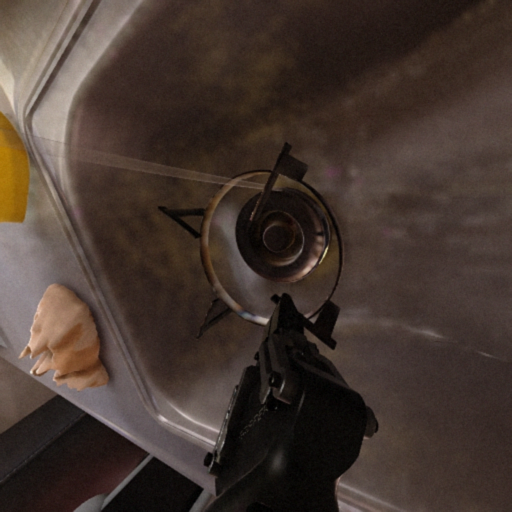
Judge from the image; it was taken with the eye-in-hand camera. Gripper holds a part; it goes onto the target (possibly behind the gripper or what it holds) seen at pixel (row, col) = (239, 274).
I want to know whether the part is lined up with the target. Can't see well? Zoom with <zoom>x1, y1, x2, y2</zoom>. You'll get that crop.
<zoom>160, 130, 380, 350</zoom>
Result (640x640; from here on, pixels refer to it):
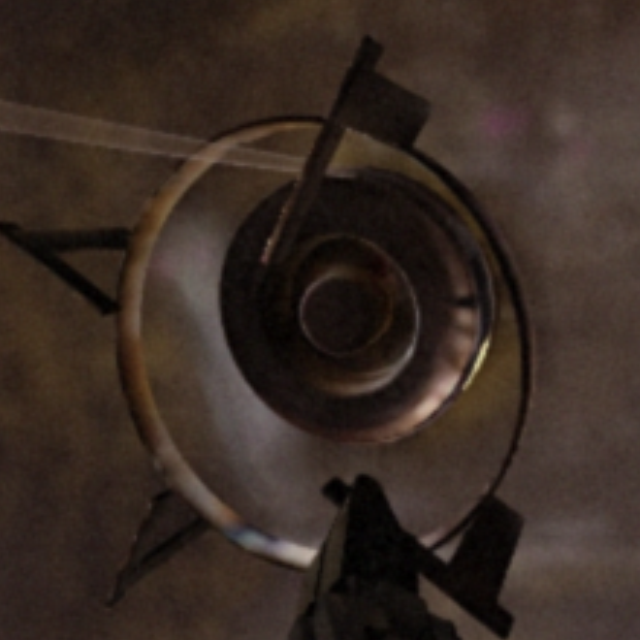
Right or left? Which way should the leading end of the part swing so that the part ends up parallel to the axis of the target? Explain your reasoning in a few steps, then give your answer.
Leading end at x=300, y=355
50 mm back along its center line: x=233, y=382
If it were straight, that would be at x=238, y=395
The difference has a component of 5.3 px left
At about 2.47 px/mm, that's 5.3 / 2.47 = 2.1 mm
Its tail end leans asin(2.1 / 50) = 2° that way, so its leading end points right
=> left
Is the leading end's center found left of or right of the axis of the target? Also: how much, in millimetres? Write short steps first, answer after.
Leading end at x=300, y=355, target at x=333, y=318
Gap along the axis ≈ 56.7 mm
Pushed straight on, it lands at x=349, y=322
Its miss has a component of 16.4 px right
Scale that way ≈ 1.86 px/mm
Offset = 16.4 / 1.86 = 8.8 mm
=> right, 8.8 mm
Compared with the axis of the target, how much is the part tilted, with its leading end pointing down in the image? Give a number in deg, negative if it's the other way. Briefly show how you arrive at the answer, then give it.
Leading end at x=300, y=355
50 mm back along its center line: x=233, y=382
If it were straight, that would be at x=238, y=395
The difference has a component of 12.2 px up in the image
At about 2.63 px/mm, that's 12.2 / 2.63 = 4.6 mm
Its tail end leans asin(4.6 / 50) = 5° that way, so its leading end points down in the image
=> 5
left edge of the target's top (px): x=238, y=305
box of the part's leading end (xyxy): [136, 121, 534, 558]
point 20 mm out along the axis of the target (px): x=317, y=328
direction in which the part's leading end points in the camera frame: [0.50, -0.21, 0.84]
